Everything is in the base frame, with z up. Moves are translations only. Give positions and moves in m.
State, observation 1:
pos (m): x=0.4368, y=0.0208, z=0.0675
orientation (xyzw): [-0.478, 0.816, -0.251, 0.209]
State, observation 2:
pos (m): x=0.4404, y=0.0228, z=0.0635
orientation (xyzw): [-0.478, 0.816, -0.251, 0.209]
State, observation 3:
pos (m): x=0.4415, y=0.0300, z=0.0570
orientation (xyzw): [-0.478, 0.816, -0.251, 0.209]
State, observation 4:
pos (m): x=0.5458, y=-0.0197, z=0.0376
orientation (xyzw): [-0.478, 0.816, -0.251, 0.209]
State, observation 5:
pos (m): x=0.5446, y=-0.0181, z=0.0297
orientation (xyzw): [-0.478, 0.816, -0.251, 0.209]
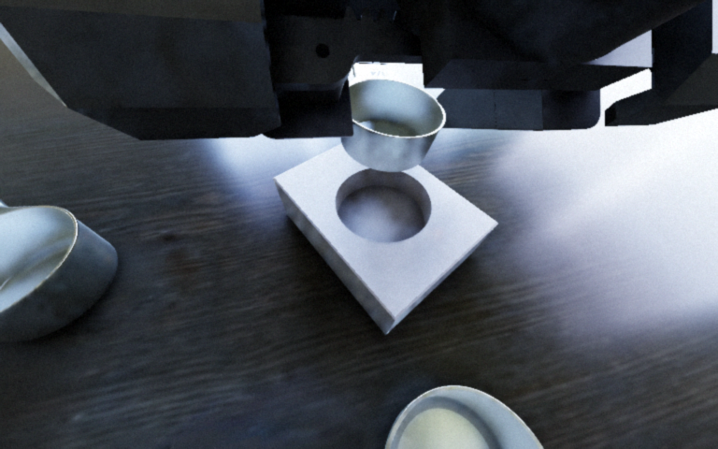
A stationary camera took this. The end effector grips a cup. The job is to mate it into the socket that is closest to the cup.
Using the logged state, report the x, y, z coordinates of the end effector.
x=0.5446, y=-0.0181, z=0.0297
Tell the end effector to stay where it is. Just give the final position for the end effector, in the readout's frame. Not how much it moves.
x=0.5446, y=-0.0181, z=0.0297
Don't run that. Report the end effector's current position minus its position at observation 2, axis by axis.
x=0.1042, y=-0.0409, z=-0.0338
